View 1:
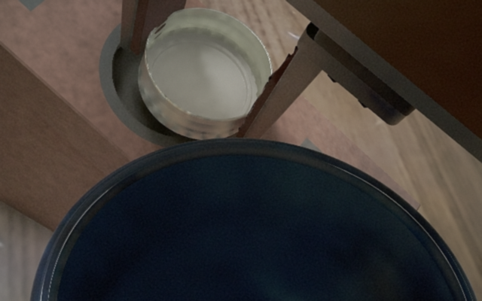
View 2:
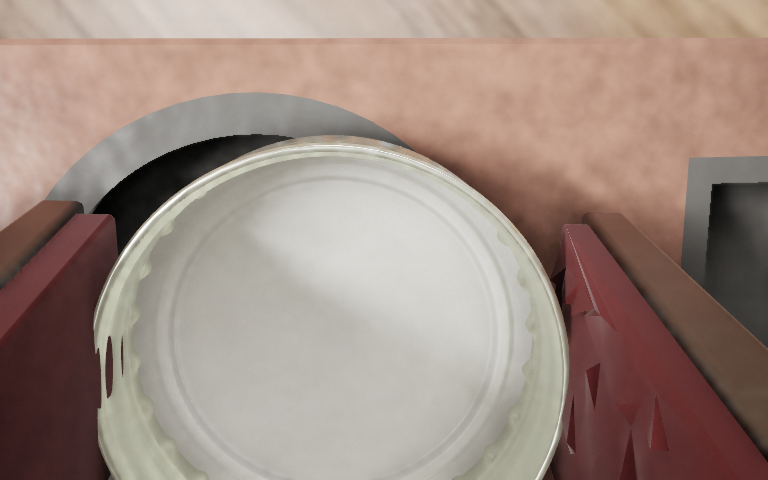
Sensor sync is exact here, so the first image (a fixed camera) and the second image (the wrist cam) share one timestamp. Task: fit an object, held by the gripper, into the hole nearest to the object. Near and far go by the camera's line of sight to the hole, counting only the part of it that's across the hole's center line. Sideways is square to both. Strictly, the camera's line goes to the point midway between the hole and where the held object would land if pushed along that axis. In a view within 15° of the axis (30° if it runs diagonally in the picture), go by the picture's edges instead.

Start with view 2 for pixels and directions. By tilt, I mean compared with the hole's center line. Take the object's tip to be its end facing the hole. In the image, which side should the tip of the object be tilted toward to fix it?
Left
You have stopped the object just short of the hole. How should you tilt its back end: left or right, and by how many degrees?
Right, 6.5°
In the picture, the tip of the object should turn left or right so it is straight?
left
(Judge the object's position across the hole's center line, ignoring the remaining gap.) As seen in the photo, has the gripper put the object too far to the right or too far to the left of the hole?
It has put it too far to the right.
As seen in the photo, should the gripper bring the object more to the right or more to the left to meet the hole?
It should bring it more to the left.
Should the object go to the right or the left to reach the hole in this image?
The left
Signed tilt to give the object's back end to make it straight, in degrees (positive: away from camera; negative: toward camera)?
+2.3°
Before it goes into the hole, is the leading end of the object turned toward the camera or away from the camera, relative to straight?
away
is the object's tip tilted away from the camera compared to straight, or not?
yes
